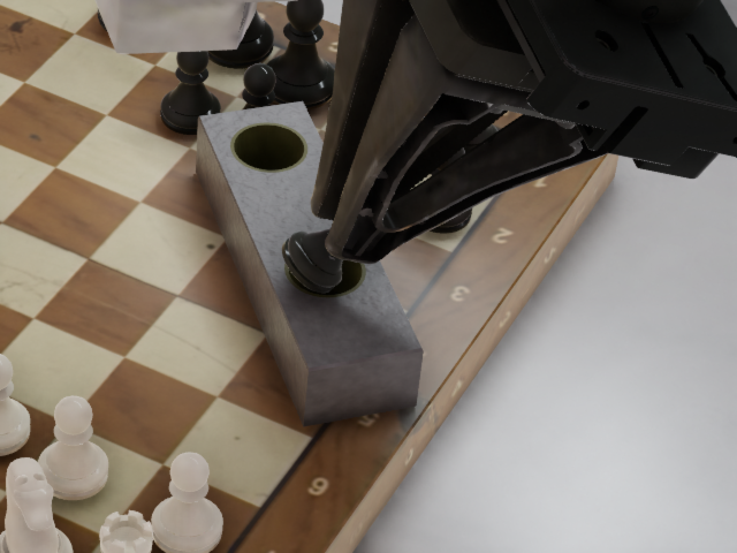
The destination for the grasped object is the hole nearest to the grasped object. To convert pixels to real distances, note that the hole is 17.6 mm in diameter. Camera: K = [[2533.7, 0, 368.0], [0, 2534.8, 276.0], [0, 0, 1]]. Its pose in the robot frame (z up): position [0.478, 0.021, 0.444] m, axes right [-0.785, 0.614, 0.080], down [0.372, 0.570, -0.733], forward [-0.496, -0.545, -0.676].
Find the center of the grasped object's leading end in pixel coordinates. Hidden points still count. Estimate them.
[306, 267]
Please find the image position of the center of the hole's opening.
[325, 269]
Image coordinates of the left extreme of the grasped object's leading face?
[280, 248]
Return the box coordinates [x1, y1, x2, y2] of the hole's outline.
[288, 244, 361, 294]
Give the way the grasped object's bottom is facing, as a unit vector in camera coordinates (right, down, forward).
[-0.66, 0.60, 0.45]
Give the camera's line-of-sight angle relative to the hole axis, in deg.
47.5°
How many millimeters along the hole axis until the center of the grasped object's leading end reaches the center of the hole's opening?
4.9 mm
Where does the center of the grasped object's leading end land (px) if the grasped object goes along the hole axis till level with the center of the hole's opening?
[304, 282]
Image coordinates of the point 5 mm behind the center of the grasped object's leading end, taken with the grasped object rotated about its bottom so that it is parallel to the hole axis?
[307, 251]
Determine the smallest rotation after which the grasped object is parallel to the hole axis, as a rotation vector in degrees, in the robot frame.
[19, 32, 0]
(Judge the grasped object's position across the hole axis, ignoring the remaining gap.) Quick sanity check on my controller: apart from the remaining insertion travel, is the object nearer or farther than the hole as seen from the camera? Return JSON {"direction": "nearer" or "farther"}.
{"direction": "nearer"}
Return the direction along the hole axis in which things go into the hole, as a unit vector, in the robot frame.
[0.00, 0.00, -1.00]
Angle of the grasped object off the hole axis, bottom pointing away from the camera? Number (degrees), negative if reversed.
-7.6
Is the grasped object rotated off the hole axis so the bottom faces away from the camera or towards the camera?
towards
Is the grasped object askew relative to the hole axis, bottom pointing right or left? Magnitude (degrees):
left, 36.8°
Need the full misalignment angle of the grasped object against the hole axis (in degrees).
37.4°
